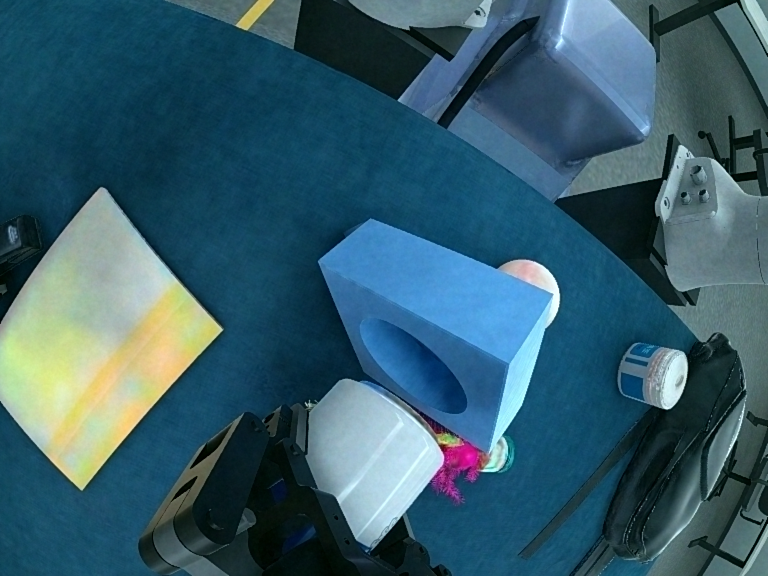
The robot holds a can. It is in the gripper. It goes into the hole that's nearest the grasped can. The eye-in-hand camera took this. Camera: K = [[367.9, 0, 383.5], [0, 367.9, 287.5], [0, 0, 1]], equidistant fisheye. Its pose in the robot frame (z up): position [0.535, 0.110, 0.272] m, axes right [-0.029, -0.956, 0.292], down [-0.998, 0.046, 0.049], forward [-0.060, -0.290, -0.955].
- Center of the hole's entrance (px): (410, 369)
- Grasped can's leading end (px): (398, 413)
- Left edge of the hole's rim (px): (359, 325)
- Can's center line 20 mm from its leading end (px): (373, 443)
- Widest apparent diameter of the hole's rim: 136 px
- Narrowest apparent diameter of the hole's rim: 47 px
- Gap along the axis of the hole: 22.5 mm
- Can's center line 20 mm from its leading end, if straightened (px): (372, 442)
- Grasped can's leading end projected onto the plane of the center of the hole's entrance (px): (426, 381)
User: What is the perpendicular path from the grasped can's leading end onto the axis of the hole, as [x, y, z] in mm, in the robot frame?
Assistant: [6.0, 6.4, -5.7]
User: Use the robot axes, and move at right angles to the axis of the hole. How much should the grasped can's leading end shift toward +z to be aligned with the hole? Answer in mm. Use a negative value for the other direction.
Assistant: -5.7
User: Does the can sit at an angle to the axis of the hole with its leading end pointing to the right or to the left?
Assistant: Left
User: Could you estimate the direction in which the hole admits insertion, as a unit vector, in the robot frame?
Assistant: [0.58, -0.78, -0.26]
